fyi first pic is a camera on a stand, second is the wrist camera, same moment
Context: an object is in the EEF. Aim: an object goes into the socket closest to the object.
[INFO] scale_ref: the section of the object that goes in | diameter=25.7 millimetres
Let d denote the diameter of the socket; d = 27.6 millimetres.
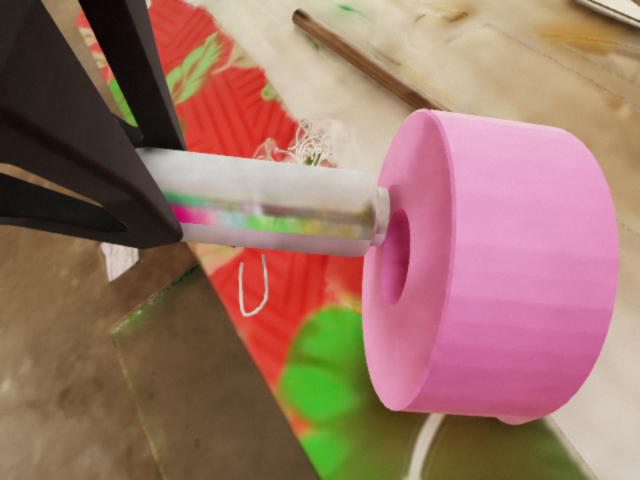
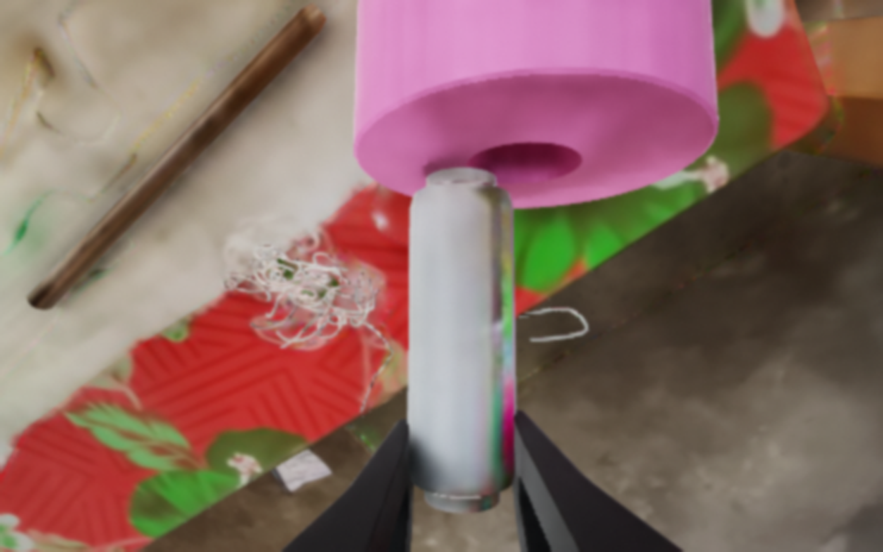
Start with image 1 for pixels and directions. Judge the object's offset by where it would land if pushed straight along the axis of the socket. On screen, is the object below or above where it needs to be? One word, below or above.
above

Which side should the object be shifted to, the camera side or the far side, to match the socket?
The camera side, 10.6 mm.

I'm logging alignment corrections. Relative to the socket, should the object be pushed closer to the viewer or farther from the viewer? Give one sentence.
It should be pushed closer to the viewer.

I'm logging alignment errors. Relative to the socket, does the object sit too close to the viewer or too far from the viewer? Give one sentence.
It sits too far from the viewer.
